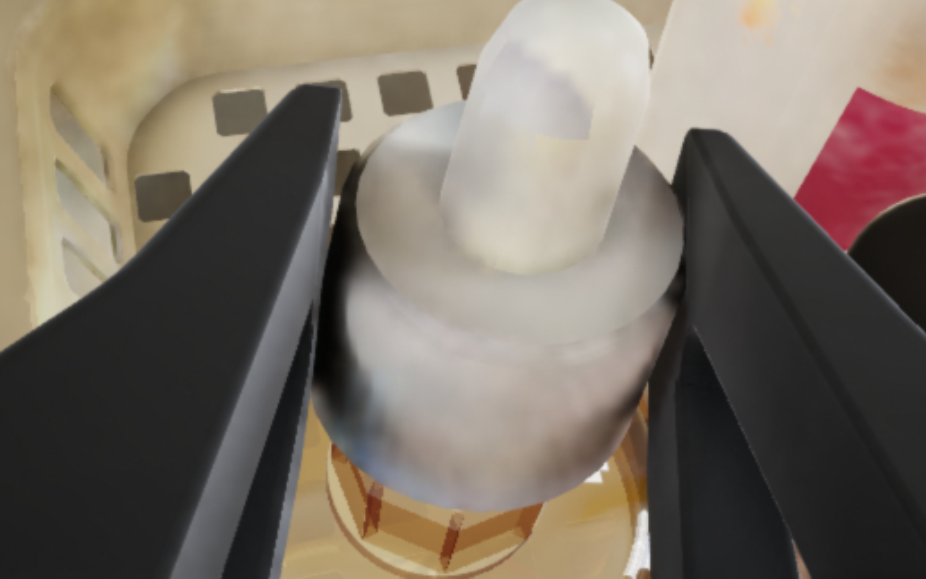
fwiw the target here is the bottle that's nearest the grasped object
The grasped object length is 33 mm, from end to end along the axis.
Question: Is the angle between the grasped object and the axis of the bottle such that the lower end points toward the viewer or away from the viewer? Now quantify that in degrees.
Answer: 15 deg toward
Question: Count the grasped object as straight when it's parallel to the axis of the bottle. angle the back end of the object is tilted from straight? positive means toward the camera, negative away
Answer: -15°
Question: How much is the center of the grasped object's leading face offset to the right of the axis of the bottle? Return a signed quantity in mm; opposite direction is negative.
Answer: 0.5
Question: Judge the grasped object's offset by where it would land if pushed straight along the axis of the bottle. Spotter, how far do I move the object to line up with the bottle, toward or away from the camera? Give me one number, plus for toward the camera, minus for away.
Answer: -1.5 mm
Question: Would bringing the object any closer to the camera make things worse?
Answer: Yes
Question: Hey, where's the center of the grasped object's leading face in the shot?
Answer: (475, 365)
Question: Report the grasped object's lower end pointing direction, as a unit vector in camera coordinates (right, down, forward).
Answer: [-0.20, 0.70, 0.69]
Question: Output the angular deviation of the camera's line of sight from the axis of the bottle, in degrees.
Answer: 21
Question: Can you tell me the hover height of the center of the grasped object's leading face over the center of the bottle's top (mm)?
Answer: 13.6
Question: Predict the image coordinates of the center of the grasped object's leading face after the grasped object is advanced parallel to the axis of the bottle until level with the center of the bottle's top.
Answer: (459, 427)
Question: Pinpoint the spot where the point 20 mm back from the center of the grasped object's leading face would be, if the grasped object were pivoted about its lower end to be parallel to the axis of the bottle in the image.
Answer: (506, 246)
